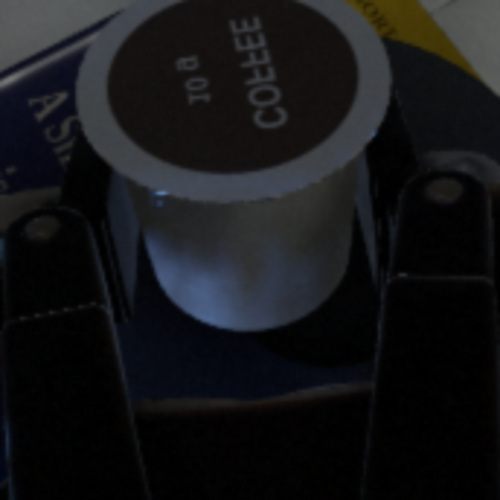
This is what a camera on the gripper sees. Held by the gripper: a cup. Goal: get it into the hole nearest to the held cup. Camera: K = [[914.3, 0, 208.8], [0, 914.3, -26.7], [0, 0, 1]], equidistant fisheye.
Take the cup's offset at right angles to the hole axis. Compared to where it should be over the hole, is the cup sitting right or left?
left
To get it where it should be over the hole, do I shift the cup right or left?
right
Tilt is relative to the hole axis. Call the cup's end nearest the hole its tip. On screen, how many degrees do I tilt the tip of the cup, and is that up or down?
19°, up
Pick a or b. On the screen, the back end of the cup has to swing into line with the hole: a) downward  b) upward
a
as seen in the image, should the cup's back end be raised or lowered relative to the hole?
it should be lowered.
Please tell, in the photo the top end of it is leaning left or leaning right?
left
